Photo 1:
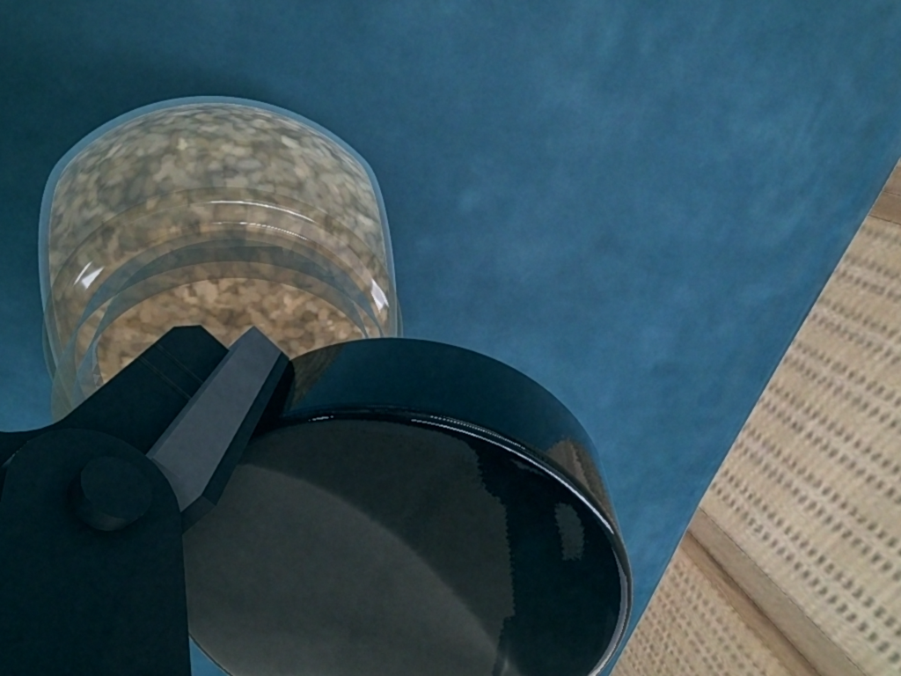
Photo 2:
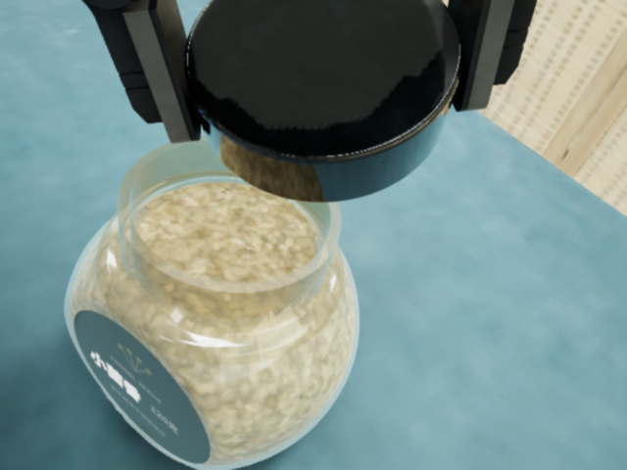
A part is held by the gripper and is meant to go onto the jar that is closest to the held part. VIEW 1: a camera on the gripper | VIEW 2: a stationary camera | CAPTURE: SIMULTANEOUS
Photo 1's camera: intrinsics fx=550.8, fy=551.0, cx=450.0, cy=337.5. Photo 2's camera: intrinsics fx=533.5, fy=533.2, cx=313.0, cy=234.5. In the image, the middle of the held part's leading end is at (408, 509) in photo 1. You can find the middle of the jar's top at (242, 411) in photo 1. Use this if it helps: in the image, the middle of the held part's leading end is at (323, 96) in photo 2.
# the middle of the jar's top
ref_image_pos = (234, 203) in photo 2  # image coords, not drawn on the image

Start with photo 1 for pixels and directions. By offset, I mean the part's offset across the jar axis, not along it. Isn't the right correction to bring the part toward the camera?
Yes

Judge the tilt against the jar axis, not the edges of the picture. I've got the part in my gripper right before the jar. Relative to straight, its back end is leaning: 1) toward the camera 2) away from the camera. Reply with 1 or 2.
1

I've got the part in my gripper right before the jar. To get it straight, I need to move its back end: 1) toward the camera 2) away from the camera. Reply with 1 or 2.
2

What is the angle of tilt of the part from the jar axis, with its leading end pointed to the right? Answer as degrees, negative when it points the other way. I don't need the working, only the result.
22.2

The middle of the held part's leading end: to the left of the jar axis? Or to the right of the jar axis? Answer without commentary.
Right

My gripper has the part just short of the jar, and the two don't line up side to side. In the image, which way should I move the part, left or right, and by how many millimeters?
Left, 25.2 mm
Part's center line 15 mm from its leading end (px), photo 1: (394, 585)
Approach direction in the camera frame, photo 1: [-0.32, -0.47, 0.82]
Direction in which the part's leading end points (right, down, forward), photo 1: [0.07, -0.46, 0.89]
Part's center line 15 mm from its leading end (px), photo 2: (321, 54)
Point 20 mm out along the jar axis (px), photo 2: (242, 146)
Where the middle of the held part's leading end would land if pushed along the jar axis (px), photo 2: (303, 172)
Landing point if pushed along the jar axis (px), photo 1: (375, 414)

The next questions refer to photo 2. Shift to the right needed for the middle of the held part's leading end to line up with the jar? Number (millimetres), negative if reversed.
-17.8

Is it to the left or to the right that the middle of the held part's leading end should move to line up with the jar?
Left

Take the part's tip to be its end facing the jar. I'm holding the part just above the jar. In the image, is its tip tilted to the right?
Yes

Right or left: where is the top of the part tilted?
left
